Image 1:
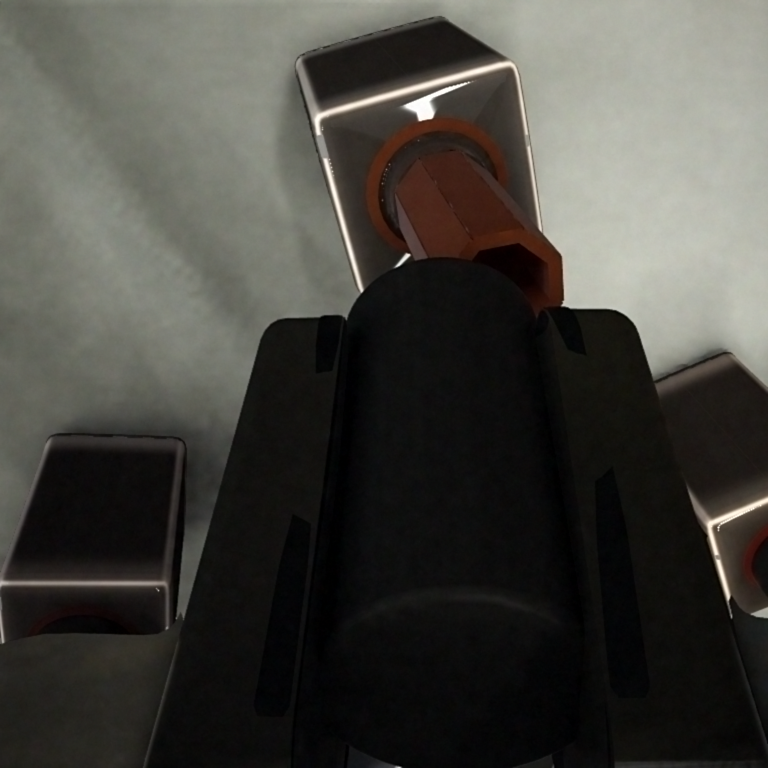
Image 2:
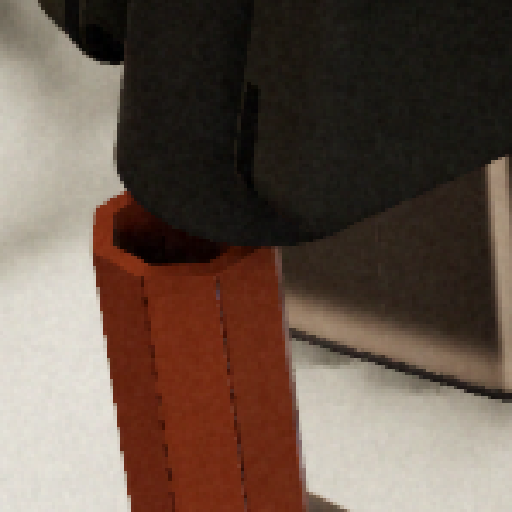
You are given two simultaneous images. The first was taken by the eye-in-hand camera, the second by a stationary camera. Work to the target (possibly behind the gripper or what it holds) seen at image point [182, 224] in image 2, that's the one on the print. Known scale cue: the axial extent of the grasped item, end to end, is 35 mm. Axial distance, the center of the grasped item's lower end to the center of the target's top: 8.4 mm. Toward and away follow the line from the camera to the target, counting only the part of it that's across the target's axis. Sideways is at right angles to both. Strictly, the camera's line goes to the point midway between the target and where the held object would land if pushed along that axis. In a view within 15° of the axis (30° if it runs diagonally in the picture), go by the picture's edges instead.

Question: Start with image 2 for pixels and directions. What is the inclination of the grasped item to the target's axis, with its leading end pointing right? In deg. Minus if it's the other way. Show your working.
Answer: Leading end at [247, 167]
10 mm back along its center line: [262, 43]
If it were straight, that would be at [231, 38]
The difference has a component of 30.4 px right
At about 16.33 px/mm, that's 30.4 / 16.33 = 1.9 mm
Its back end leans asin(1.9 / 10) = 11° that way, so its leading end points left
=> -11
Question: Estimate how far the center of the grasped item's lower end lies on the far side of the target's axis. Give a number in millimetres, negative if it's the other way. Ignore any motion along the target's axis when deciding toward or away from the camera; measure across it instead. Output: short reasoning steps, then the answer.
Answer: Image 2: leading end at [247, 167], target at [182, 224]
Image 1: leading end at [440, 341], target at [502, 290]
Let g be the gap along the axis, d the offset away from image 2's camera, and s the offset to the right in image 2
s ≈ 4.6 mm
In image 2 it looks 3.2 mm out along the axis: 0.82 g + 0.58 d - 0.01 s = 3.2
In image 1 it looks 0.8 mm out along the axis: 0.47 g + 0.79 d + 0.38 s = 0.8
Solving: g = 8.3 mm, d = -6.1 mm
=> -6.1
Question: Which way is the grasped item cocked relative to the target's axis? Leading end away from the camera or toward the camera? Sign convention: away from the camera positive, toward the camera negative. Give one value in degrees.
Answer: 5
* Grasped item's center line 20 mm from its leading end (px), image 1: [449, 504]
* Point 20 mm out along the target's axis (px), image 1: [570, 394]
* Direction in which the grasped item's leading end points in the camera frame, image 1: [0.02, -0.59, 0.80]
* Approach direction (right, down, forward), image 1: [-0.14, -0.49, 0.86]
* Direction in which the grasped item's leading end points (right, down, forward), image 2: [0.05, 0.79, 0.61]
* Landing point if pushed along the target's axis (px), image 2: [259, 270]
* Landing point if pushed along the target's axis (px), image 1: [423, 302]
